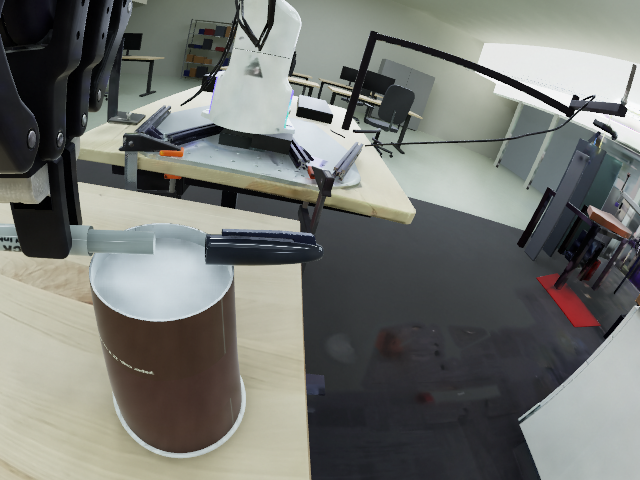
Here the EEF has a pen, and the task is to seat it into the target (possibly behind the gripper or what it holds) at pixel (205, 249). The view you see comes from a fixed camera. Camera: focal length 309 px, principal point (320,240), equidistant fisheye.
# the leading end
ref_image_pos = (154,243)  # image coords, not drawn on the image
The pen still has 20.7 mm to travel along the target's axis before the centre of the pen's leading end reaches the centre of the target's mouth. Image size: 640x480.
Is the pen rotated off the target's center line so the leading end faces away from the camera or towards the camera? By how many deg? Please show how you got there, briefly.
If it were straight, the pen would be seen about 97° from end-on
It's seen about 95° from end-on
Its tail end leans 97 - 95 = 2° towards the camera, so its leading end points away from the camera
Answer: away, 2°
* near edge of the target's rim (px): (206,249)
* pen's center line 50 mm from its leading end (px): (41,238)
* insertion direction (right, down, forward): [0.91, 0.03, 0.41]
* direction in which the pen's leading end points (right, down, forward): [0.90, 0.03, 0.43]
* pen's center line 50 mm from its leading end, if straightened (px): (42,239)
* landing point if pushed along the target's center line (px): (205,244)
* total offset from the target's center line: 2.5 mm
